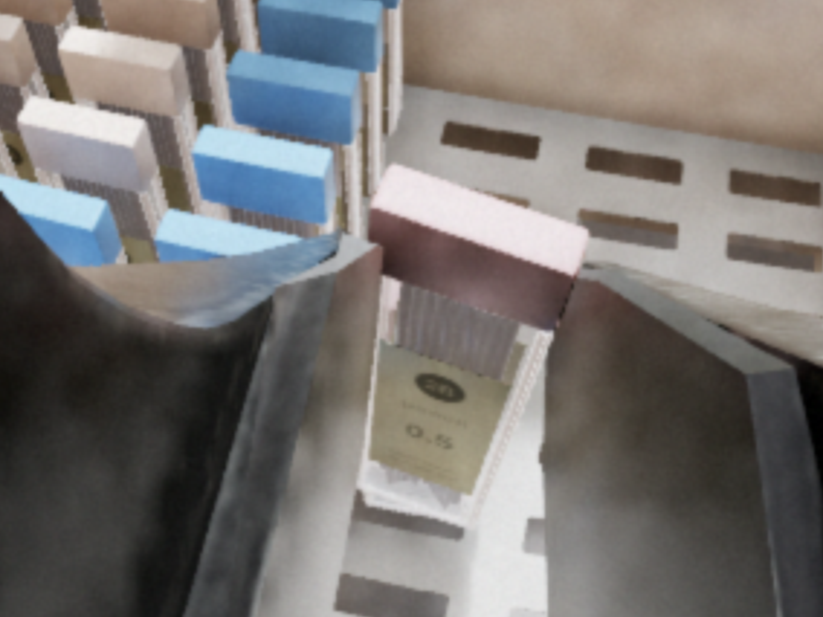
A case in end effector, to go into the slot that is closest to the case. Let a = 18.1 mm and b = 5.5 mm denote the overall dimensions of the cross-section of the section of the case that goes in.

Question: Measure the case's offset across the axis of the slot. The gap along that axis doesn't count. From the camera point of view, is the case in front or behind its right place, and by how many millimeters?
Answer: Behind, 1.6 mm
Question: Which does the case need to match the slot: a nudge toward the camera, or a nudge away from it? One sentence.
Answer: It needs a nudge toward the camera.
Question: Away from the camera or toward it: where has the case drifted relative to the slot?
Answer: Away from it
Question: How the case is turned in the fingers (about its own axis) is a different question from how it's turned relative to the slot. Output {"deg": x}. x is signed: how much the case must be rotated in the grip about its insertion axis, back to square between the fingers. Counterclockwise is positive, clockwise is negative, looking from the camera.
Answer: {"deg": 15}
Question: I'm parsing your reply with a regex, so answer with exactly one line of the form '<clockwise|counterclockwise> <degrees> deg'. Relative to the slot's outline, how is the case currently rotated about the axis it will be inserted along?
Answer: clockwise 8 deg
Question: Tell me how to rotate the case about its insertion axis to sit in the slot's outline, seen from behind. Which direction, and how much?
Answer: Counterclockwise, 8 degrees
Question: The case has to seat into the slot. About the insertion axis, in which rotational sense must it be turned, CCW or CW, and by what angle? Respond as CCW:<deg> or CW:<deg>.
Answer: CCW:8
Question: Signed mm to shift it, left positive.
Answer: 1.8 mm
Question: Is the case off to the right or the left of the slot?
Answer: It's off to the right.
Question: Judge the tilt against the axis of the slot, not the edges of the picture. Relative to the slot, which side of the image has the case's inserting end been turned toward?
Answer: Left
